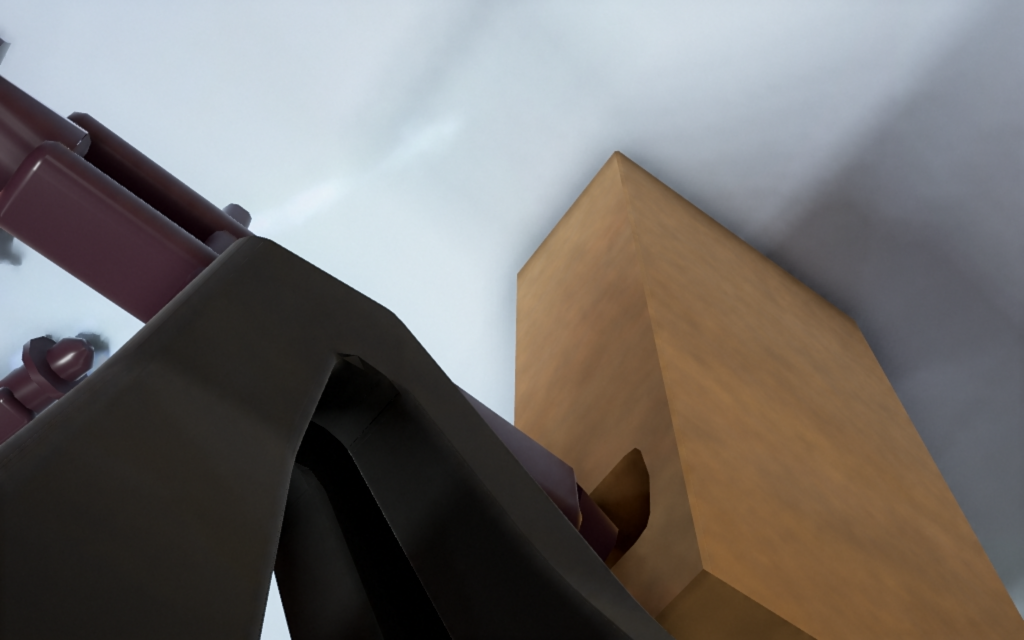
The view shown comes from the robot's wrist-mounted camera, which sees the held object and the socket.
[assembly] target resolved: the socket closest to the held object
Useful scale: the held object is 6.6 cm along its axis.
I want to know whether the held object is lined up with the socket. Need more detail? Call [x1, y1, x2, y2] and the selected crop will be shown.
[450, 290, 800, 640]
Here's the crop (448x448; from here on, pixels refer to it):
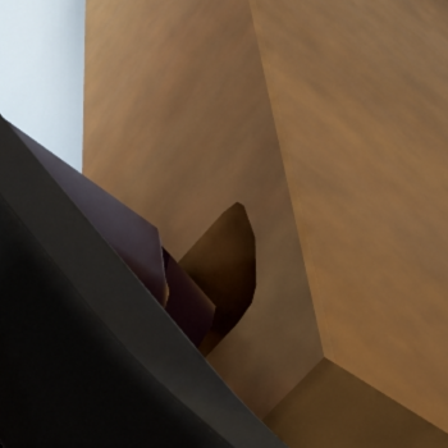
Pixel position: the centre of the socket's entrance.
(205, 291)
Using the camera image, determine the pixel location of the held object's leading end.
(185, 333)
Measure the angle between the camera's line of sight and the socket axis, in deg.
67°
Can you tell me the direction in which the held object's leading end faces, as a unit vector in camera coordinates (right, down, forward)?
[0.76, 0.57, 0.32]
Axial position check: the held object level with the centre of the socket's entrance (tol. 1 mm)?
Yes
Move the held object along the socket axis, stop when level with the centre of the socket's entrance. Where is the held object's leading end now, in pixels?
(190, 336)
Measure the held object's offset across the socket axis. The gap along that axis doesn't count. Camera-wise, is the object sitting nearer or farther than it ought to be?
nearer
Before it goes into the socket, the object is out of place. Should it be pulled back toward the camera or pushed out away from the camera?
Pushed out
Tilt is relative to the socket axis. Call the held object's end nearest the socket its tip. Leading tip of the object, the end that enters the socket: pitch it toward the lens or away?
Toward the lens
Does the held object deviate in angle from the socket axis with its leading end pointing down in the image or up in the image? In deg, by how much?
Down, 3°
